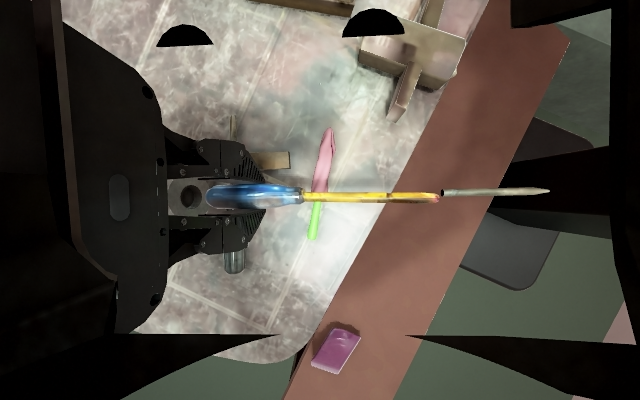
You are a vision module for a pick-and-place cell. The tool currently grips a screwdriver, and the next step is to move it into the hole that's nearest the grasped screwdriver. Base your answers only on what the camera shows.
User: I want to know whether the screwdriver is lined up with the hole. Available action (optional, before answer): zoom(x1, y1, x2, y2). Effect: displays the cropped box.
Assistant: zoom(150, 120, 300, 270)
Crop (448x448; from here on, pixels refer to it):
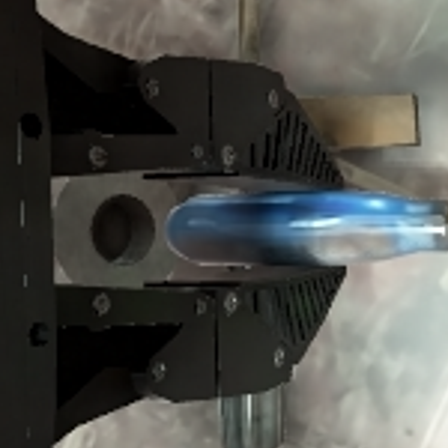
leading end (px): (177, 230)
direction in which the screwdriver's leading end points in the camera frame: [-0.99, 0.01, 0.13]
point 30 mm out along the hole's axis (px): (193, 230)
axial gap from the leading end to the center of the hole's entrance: 26.0 mm
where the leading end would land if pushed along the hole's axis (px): (117, 230)
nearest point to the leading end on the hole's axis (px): (184, 230)

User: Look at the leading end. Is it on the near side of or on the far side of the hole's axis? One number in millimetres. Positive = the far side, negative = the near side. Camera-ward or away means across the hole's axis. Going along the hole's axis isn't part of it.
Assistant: -3.0

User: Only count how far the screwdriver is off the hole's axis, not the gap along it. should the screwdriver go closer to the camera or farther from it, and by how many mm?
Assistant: farther from the camera, 3.0 mm

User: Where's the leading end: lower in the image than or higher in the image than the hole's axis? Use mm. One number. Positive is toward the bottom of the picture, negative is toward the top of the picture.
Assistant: 0.1

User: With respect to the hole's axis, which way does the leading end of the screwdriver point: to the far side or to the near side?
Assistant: near side

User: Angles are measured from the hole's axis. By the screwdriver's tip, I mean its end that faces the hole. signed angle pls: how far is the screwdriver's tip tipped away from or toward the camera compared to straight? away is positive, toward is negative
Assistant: -9°
